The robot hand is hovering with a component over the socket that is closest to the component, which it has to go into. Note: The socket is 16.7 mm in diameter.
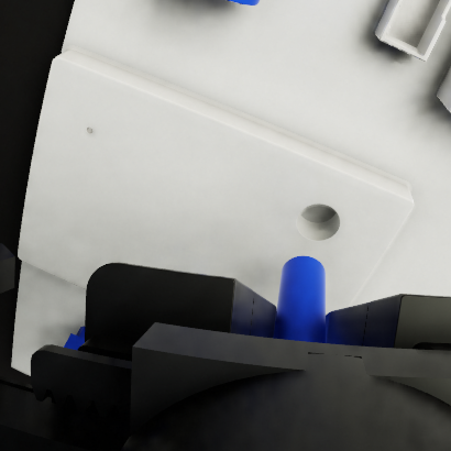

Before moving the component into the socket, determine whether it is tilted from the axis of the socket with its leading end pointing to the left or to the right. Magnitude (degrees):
1° right

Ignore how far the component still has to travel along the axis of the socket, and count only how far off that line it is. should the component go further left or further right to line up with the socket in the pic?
further right

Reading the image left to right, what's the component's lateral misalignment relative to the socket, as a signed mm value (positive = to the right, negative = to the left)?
-5 mm

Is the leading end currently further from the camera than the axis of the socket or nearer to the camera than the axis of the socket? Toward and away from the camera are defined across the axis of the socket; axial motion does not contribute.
further

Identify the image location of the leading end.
(303, 273)

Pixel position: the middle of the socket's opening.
(318, 222)

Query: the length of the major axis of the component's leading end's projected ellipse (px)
44

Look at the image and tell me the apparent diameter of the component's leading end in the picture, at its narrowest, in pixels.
36

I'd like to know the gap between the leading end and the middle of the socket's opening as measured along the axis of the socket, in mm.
22

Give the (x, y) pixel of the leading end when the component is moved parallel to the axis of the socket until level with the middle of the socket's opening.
(304, 240)
